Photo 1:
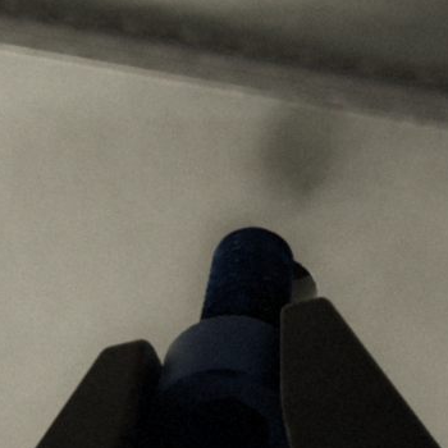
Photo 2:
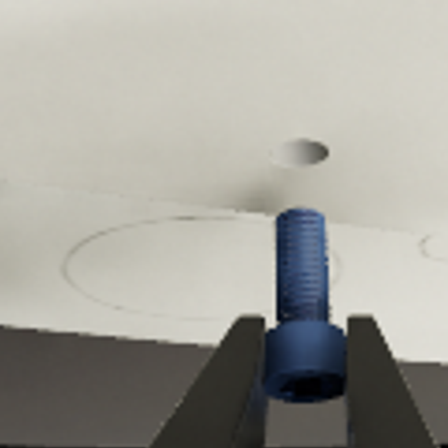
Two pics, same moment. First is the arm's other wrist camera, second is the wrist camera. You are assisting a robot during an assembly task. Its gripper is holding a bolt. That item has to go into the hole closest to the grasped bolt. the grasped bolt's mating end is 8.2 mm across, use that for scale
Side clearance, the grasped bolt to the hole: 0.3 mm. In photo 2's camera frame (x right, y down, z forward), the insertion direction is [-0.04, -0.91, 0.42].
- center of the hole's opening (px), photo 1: [276, 294]
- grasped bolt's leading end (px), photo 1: [253, 259]
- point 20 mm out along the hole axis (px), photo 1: [254, 382]
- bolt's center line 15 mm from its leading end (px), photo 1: [241, 341]
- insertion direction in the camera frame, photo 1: [0.23, -0.31, 0.92]
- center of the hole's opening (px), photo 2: [299, 154]
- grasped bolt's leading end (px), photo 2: [300, 221]
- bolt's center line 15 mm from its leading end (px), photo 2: [303, 306]
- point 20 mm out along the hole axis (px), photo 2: [305, 275]
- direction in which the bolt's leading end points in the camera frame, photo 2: [-0.02, -0.85, 0.53]
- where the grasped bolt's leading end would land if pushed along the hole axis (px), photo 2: [297, 176]
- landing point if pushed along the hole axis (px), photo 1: [262, 231]
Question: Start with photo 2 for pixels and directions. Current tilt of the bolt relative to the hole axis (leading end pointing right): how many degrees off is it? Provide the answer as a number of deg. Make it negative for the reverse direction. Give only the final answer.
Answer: 0.6
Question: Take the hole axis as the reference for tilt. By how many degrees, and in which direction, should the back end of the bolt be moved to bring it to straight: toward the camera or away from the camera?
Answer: 7.3°, away from the camera
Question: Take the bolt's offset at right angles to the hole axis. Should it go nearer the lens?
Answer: Yes
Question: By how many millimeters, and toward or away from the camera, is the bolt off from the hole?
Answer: 7.6 mm away from the camera.
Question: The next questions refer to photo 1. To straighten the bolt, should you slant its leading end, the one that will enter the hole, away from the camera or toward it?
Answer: away
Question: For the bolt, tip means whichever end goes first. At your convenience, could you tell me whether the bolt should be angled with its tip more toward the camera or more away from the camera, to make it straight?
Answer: Away
